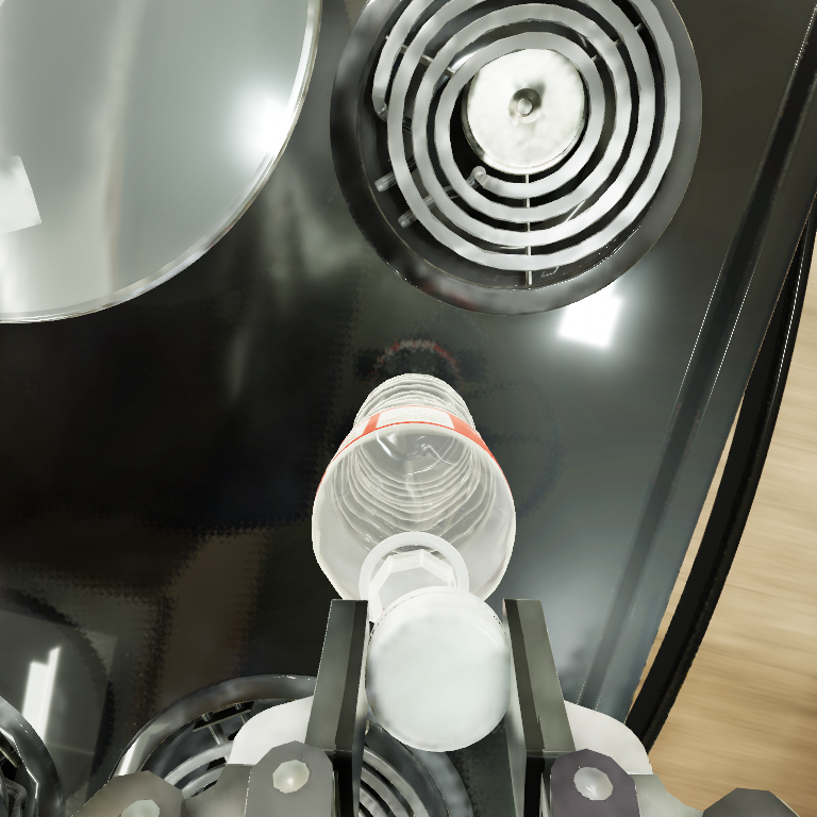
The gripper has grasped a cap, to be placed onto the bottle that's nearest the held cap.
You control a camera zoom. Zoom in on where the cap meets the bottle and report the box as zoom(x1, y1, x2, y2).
zoom(250, 450, 560, 760)
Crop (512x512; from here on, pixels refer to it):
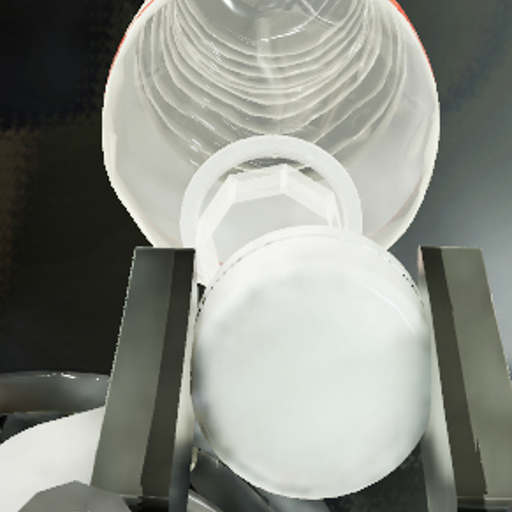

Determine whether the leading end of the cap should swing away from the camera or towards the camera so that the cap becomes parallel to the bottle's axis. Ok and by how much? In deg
Towards, 8 degrees

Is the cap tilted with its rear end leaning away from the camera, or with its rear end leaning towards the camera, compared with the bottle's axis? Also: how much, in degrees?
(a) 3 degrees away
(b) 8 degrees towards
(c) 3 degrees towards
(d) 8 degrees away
b

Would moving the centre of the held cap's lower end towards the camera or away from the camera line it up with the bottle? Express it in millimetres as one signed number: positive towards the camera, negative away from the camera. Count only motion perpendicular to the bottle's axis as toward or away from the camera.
-6.0

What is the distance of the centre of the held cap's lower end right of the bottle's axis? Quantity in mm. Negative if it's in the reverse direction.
5.0

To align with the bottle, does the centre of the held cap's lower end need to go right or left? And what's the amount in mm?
Left, 5.0 mm
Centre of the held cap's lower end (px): [310, 338]
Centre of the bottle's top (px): [272, 256]
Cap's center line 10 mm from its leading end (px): [311, 376]
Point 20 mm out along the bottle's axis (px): [270, 330]
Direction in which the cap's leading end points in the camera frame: [0.04, -0.05, 1.00]
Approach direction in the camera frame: [0.02, -0.19, 0.98]
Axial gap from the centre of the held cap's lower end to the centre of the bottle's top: 31.5 mm
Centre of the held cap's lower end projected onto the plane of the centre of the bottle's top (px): [306, 218]
